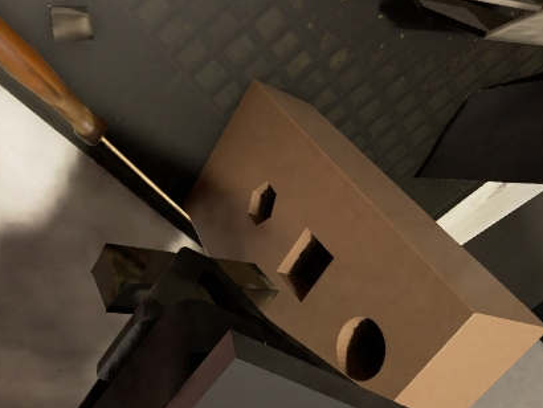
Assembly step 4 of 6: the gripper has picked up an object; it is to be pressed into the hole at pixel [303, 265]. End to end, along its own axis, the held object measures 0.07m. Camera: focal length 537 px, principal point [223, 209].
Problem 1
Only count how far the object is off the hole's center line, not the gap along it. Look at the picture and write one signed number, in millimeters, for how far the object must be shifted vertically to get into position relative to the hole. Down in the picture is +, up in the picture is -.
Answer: -15 mm

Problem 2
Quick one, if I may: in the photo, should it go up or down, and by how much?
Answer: Up, 15 mm

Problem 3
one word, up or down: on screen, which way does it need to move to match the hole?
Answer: up

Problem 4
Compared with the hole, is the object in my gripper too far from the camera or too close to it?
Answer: It's too far from the camera.

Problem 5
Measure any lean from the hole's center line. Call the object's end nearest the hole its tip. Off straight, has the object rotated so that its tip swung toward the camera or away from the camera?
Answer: Away from the camera

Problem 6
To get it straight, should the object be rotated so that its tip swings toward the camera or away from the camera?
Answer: Toward the camera

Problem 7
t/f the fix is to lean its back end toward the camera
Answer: false

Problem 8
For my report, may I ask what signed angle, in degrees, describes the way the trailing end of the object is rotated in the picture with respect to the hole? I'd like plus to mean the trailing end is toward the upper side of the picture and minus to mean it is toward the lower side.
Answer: -2.4°

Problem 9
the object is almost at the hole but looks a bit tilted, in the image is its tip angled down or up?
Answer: its tip is angled up.

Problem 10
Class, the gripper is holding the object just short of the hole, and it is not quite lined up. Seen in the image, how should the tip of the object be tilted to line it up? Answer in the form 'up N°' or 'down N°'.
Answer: down 2.4°
